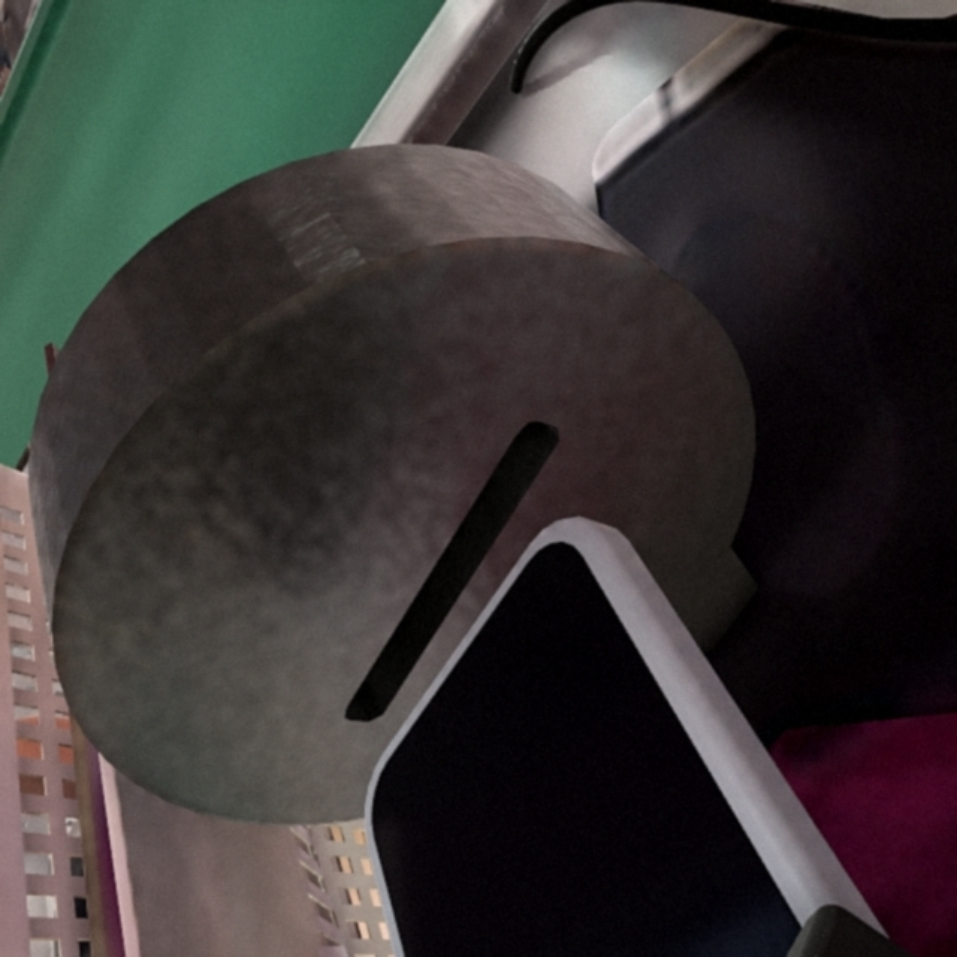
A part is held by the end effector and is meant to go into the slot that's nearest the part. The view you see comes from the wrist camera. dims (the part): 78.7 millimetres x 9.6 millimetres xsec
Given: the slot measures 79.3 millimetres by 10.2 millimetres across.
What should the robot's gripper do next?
Tilt the part's tail end 5° to the right and 4° further from the camera, pivoting on its leading end. Move the part 3.3 mm to the right and 5.8 mm further from the camera. Then guide it straight in.
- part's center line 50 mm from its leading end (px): [567, 897]
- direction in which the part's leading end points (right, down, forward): [-0.29, -0.57, 0.76]
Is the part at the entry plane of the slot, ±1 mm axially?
no
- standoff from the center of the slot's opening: 23.1 mm
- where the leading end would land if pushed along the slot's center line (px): [422, 574]
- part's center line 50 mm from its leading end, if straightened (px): [601, 891]
